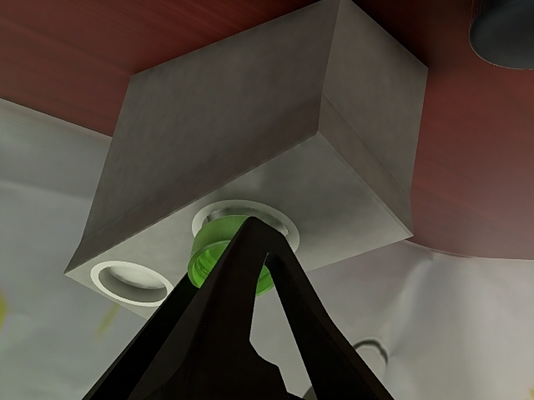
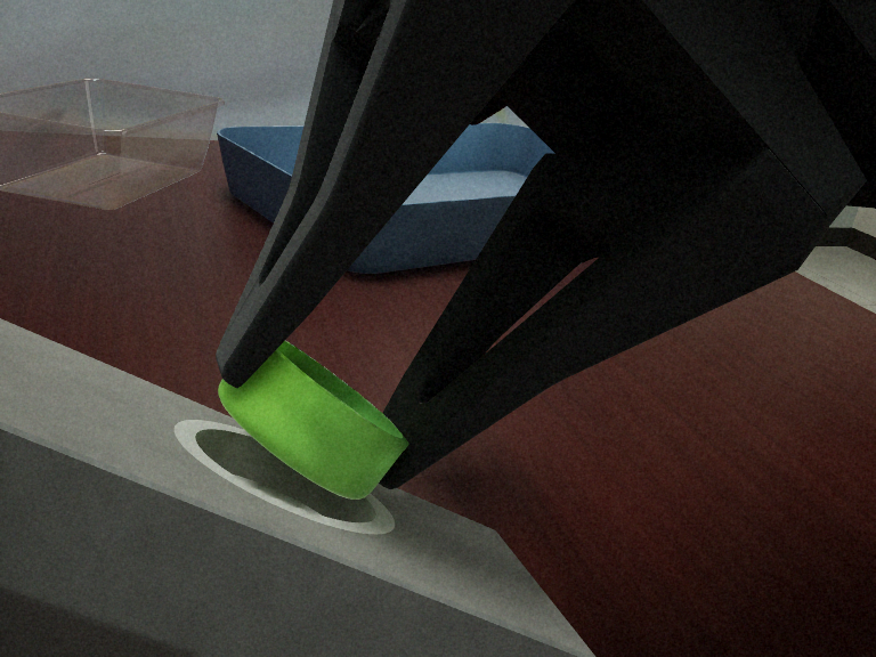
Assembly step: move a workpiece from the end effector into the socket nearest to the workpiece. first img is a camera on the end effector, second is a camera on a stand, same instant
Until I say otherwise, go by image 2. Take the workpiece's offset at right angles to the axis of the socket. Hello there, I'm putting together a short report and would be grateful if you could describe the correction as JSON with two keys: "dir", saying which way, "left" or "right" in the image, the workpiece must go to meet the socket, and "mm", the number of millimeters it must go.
{"dir": "right", "mm": 1.8}
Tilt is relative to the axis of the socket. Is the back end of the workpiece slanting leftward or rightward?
It slants rightward.
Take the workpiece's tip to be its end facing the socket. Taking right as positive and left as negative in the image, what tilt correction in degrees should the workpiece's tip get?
11.7°
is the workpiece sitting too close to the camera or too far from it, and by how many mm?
too far from the camera, 1.3 mm
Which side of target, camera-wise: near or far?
Far.
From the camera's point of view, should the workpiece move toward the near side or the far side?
Toward the near side.
